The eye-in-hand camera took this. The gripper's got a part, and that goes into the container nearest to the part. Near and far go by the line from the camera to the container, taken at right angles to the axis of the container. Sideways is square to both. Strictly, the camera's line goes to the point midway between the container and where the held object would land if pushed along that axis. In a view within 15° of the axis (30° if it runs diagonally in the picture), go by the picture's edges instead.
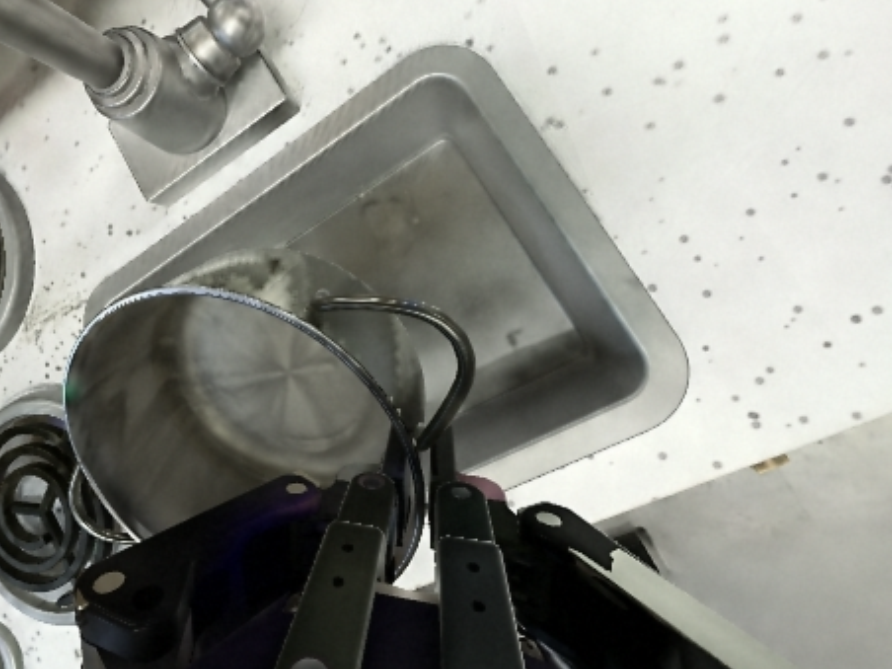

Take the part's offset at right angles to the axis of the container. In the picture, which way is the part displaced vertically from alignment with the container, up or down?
Down

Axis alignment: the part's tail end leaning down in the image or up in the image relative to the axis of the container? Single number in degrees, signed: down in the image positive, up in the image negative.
+18

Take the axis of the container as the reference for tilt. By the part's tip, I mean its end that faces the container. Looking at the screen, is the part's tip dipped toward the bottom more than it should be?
No

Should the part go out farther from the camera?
No

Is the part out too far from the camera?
Yes

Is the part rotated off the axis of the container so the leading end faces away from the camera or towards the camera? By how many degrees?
11° towards

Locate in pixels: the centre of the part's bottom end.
(290, 371)

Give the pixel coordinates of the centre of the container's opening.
(326, 341)

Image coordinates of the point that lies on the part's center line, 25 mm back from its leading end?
(267, 404)

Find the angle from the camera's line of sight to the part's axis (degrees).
38

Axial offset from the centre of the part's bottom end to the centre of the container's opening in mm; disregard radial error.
Unclear at this size: probably 23 to 49 mm. A closer look would help.

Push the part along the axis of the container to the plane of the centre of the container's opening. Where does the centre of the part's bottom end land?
(311, 360)
